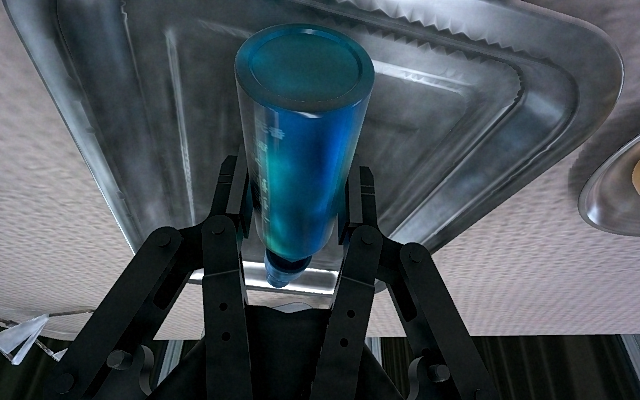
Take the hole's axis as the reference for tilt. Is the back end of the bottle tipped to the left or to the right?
left
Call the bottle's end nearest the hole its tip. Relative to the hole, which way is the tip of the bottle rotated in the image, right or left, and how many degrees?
Right, 8 degrees
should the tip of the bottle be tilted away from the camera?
no
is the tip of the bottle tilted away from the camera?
yes
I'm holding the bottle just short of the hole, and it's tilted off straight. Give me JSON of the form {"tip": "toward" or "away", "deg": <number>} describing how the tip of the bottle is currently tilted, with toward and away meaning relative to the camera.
{"tip": "away", "deg": 3}
